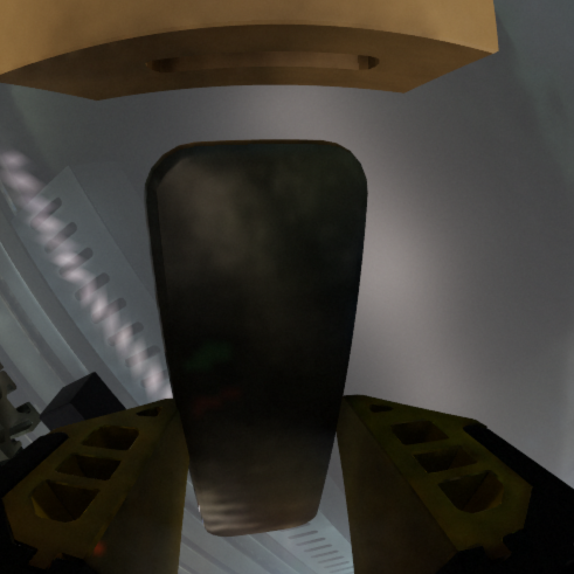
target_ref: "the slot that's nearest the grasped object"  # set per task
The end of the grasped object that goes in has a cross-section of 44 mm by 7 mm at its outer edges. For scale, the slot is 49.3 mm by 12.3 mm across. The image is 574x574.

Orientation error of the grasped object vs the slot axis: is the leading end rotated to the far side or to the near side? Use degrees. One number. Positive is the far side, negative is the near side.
-4
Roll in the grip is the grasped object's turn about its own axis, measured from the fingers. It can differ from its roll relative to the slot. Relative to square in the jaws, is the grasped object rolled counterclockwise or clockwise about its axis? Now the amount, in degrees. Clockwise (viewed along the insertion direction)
9 degrees clockwise
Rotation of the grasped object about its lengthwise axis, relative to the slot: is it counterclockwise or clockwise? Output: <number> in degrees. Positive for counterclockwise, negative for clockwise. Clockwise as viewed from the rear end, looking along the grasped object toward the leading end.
-13
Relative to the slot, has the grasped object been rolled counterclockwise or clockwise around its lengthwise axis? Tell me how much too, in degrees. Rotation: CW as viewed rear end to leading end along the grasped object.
13 degrees clockwise
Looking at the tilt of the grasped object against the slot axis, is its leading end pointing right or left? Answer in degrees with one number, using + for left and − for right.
0
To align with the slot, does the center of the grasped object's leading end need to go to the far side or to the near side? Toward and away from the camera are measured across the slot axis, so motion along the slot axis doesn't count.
Far side
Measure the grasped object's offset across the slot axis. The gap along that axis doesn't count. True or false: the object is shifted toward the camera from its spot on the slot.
True
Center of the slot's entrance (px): (261, 59)
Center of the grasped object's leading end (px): (259, 139)
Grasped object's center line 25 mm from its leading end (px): (261, 264)
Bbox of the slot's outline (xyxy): [139, 57, 385, 73]
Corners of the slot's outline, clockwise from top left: (139, 62), (385, 57), (370, 71), (158, 73)
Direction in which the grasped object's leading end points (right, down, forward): [-0.02, -0.91, -0.41]
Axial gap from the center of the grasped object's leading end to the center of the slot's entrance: 18.2 mm
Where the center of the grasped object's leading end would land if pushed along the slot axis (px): (259, 47)
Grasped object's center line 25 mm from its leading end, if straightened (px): (260, 267)
